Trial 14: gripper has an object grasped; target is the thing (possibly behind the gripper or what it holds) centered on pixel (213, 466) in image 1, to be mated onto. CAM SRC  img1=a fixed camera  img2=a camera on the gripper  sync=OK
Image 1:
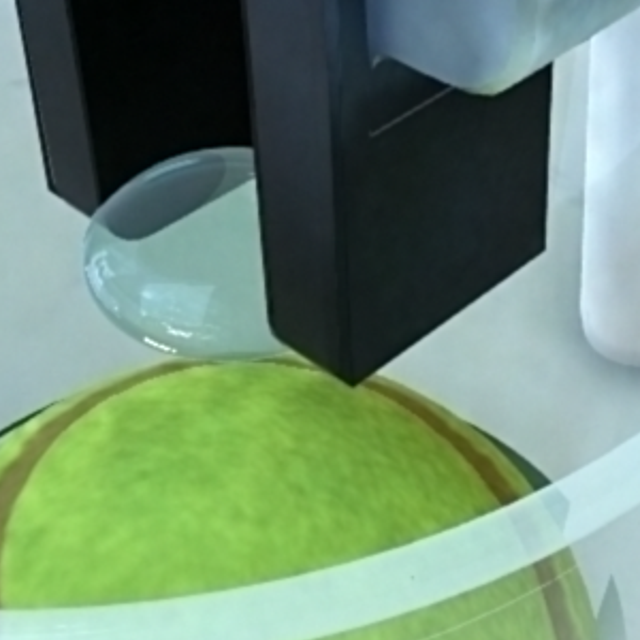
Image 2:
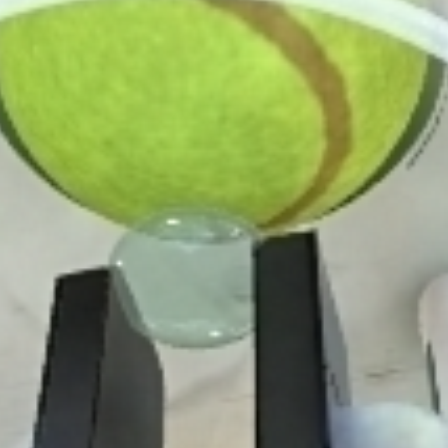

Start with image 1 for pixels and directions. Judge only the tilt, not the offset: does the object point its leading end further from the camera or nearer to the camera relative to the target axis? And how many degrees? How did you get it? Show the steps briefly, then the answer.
If it were straight, the object would be seen about 49° from end-on
It's seen about 50° from end-on
Its back end leans 50 - 49 = 1° further from the camera, so its leading end points nearer to the camera
Answer: 1° nearer
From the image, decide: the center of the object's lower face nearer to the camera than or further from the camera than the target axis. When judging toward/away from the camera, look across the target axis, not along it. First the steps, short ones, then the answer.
Image 1: leading end at (236,283), target at (213,466)
Image 2: leading end at (195,263), target at (202,151)
Let g be the gap along the axis, d the offset away from image 1's camera, and s the offset to the right in image 1
s ≈ 3.7 mm
In image 1 it looks 12.9 mm out along the axis: 0.68 g + 0.73 d - 0.01 s = 12.9
In image 2 it looks -0.1 mm across the axis (right is positive): 0.94 d - 0.33 s = -0.1
Solving: g = 17.7 mm, d = 1.2 mm
Answer: further
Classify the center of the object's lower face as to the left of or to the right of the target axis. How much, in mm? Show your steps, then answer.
Leading end at (236,283), target at (213,466)
Gap along the axis ≈ 17.8 mm
Pushed straight on, it lands at (259,448)
Its miss has a component of 48.3 px to the right
Scale that way ≈ 12.97 px/mm
Offset = 48.3 / 12.97 = 3.7 mm
Answer: 3.7 mm right
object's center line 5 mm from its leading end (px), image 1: (230,229)
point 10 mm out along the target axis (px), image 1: (198,376)
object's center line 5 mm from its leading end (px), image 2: (194,291)
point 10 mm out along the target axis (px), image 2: (199,198)
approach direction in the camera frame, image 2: [0.03, -0.63, 0.78]
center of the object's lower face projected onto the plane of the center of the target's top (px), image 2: (200,176)
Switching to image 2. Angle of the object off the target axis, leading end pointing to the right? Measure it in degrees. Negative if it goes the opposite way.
-1
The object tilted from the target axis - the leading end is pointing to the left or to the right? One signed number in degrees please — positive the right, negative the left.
-1
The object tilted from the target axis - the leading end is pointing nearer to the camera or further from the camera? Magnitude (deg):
1° nearer
